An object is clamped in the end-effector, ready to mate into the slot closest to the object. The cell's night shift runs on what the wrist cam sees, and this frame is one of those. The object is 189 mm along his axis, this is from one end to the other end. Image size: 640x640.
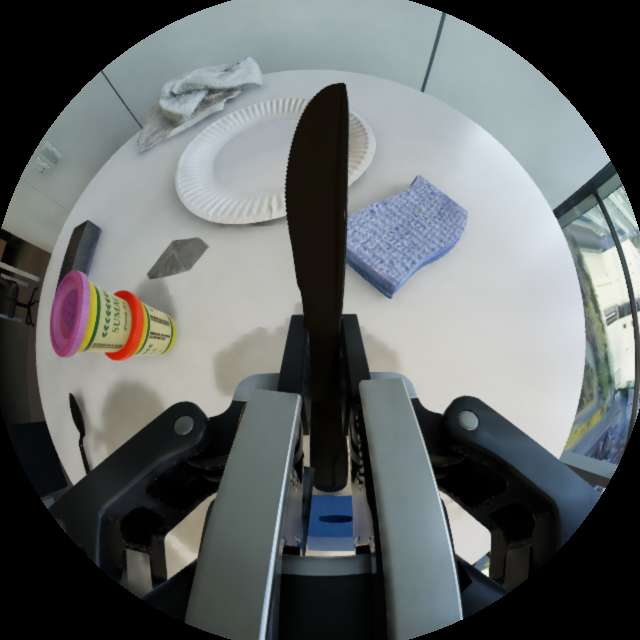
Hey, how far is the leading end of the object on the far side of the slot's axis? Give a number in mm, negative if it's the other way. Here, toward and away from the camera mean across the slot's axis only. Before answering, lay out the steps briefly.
Leading end at [329, 491], slot at [335, 519]
Gap along the axis ≈ 27.1 mm
Pushed straight in, it lands at [328, 510]
Its miss has a component of 8.7 px farther from the camera
Scale that way ≈ 1.25 px/mm
Offset = 8.7 / 1.25 = 7.0 mm
=> +7.0
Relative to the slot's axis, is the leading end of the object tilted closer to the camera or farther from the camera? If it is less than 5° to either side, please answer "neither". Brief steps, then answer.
If it were straight, the object would be seen about 31° from end-on
It's seen about 30° from end-on
Its tail end leans 31 - 30 = 1° closer to the camera, so its leading end points farther from the camera
=> neither
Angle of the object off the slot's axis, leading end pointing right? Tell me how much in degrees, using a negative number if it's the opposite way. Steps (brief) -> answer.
Leading end at [329, 491]
50 mm back along its center line: [329, 435]
If it were straight, that would be at [330, 434]
The difference has a component of 1.4 px left
At about 2.29 px/mm, that's 1.4 / 2.29 = 0.6 mm
Its tail end leans asin(0.6 / 50) = 1° that way, so its leading end points right
=> +1
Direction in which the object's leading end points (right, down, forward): [0.03, 0.96, 0.29]
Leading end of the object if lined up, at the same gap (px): [337, 501]
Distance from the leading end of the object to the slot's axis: 8.4 mm
